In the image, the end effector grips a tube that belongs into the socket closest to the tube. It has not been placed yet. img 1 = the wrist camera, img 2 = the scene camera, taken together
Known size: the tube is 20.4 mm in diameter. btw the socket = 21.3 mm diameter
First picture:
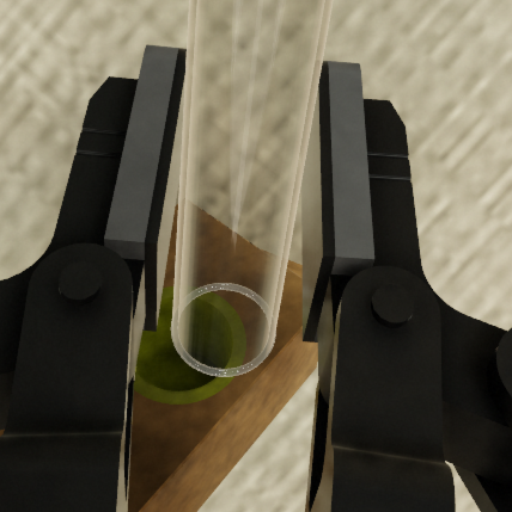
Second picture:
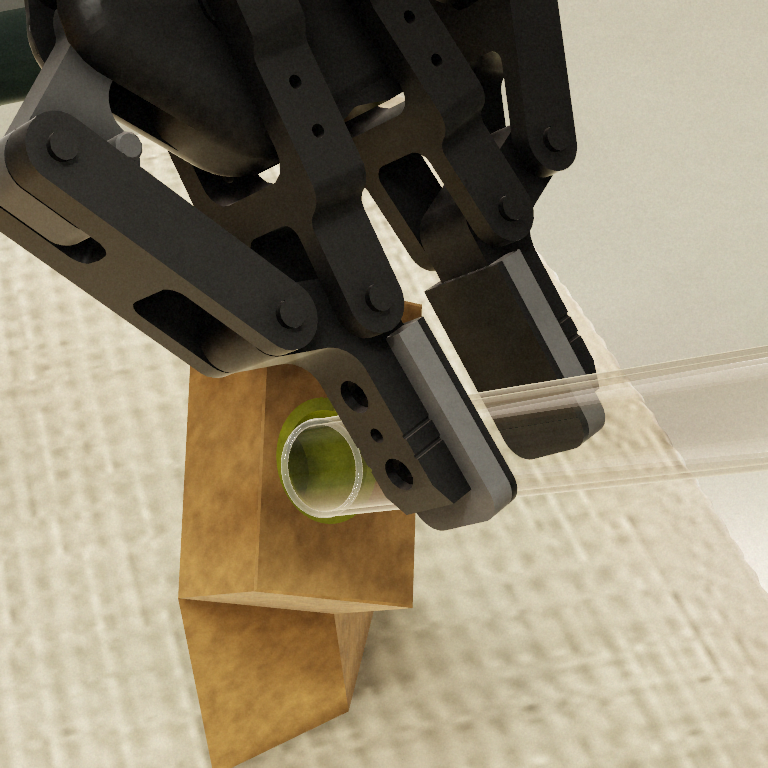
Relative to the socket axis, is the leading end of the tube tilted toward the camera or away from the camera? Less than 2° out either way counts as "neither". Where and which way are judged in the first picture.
neither

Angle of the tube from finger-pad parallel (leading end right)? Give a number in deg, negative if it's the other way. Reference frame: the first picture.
0

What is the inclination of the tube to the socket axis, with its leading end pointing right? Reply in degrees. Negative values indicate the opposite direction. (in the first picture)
-1

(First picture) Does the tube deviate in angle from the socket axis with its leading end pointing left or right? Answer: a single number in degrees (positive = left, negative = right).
1

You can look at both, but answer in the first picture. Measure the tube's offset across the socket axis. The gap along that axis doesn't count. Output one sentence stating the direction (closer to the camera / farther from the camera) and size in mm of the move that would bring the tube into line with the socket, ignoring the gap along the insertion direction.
Move it 2.3 mm farther from the camera.
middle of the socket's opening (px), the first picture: (180, 341)
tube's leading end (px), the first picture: (223, 329)
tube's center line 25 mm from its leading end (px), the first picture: (232, 248)
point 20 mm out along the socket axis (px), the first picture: (182, 281)
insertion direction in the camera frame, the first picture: [-0.09, 0.78, 0.62]
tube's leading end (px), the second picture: (320, 468)
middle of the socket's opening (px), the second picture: (327, 460)
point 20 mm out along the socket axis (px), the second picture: (387, 450)
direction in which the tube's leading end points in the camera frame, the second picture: [-0.62, 0.11, 0.78]
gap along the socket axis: 8.2 mm
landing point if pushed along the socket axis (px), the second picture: (296, 472)
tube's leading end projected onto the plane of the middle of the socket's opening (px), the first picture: (221, 353)

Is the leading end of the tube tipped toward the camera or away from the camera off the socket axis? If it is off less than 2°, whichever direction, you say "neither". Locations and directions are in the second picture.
neither

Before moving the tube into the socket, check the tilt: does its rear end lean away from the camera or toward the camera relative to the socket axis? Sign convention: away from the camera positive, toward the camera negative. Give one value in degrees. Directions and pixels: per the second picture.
-1
